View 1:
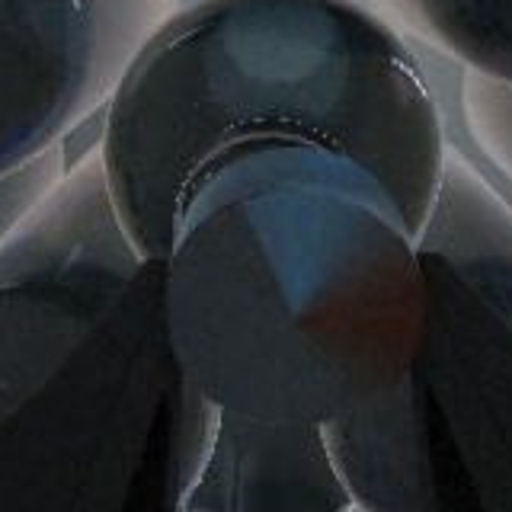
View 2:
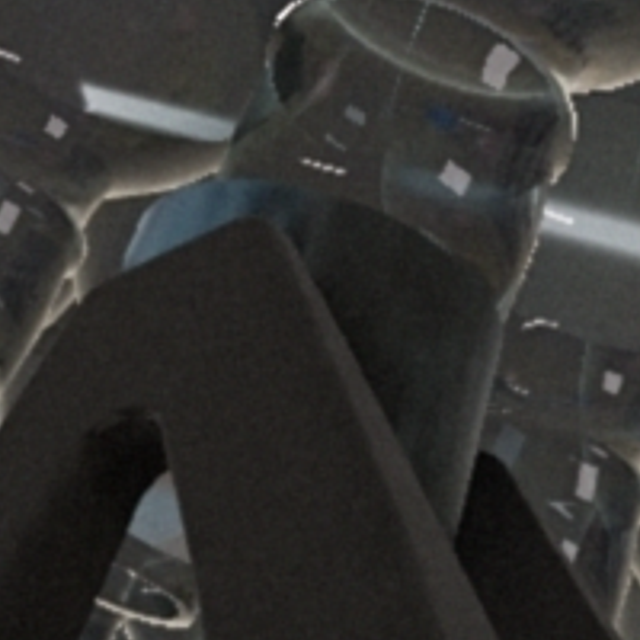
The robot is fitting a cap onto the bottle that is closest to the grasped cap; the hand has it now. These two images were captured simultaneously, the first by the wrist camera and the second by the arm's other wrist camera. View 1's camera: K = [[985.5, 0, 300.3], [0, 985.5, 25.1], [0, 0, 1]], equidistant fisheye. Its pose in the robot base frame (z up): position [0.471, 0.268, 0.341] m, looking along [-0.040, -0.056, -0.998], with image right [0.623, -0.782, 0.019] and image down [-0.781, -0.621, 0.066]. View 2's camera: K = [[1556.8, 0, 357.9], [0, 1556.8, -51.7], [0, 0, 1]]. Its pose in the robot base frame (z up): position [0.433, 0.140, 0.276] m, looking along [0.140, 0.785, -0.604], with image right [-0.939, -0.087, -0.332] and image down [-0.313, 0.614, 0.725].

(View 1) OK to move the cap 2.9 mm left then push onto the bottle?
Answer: No. Swing the cap's tail end 4 deg toward the camera, pivoting on its leading end. Then make that move, and guide it straight on.
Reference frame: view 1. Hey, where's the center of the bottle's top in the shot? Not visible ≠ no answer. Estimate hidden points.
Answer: (269,245)
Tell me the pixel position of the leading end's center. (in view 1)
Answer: (293,258)
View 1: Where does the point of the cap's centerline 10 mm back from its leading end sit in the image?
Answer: (293,290)
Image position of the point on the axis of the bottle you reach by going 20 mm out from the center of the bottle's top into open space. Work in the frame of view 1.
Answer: (267,299)
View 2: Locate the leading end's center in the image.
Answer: (316,293)
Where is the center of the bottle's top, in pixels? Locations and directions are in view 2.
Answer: (350,270)
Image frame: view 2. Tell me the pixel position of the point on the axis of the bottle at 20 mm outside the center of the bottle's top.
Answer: (253,518)
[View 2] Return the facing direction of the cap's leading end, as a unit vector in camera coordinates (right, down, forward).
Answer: [0.27, -0.72, 0.64]
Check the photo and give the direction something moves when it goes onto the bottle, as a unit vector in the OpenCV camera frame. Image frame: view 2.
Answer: [0.33, -0.73, 0.60]
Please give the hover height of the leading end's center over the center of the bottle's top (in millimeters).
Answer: 4.0 mm
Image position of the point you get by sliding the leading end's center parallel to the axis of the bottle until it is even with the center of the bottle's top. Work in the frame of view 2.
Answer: (335,248)
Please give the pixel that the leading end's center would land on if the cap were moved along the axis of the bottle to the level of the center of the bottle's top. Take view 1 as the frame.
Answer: (292,248)
